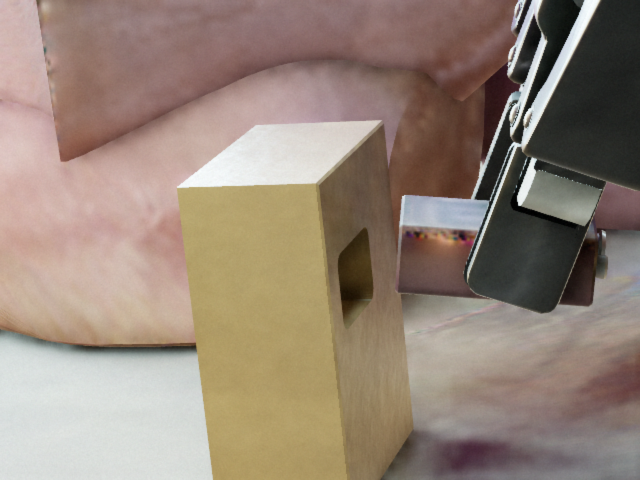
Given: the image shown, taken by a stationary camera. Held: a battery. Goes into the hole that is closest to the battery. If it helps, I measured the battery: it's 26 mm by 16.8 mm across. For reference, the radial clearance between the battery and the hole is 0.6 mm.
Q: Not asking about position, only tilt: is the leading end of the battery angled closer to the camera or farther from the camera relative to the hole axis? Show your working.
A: If it were straight, the battery would be seen about 75° from end-on
It's seen about 90° from end-on
Its tail end leans 90 - 75 = 15° farther from the camera, so its leading end points closer to the camera
Answer: closer

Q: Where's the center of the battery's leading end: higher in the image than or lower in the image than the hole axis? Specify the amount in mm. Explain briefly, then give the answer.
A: Leading end at [398, 243], hole at [356, 277]
Gap along the axis ≈ 9.1 mm
Pushed straight in, it lands at [360, 244]
Its miss has a component of 33.4 px up in the image
Scale that way ≈ 4.3 px/mm
Offset = 33.4 / 4.3 = 7.8 mm
Answer: 7.8 mm higher

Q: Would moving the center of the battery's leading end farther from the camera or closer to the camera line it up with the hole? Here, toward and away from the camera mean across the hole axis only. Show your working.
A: Leading end at [398, 243], hole at [356, 277]
Gap along the axis ≈ 9.1 mm
Pushed straight in, it lands at [360, 244]
Its miss has a component of 5.3 px farther from the camera
Scale that way ≈ 1.18 px/mm
Offset = 5.3 / 1.18 = 4.5 mm
Answer: closer

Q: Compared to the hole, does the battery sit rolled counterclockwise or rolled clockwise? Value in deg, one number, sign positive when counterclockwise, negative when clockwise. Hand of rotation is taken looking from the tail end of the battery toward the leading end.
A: 3

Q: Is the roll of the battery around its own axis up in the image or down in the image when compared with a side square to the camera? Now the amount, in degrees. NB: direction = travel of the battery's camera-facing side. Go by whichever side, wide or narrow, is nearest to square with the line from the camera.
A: 20 degrees down

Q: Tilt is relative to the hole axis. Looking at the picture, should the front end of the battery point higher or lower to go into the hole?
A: lower

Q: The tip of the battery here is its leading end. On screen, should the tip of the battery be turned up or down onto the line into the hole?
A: down

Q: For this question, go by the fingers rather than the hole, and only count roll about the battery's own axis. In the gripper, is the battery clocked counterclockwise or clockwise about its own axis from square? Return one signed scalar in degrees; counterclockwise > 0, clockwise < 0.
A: -4
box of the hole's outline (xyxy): [336, 223, 374, 333]
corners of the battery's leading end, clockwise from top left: [402, 191], [398, 257], [394, 297], [399, 227]
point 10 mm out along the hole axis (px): [397, 276]
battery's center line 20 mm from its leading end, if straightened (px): [482, 241]
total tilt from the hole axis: 15 degrees
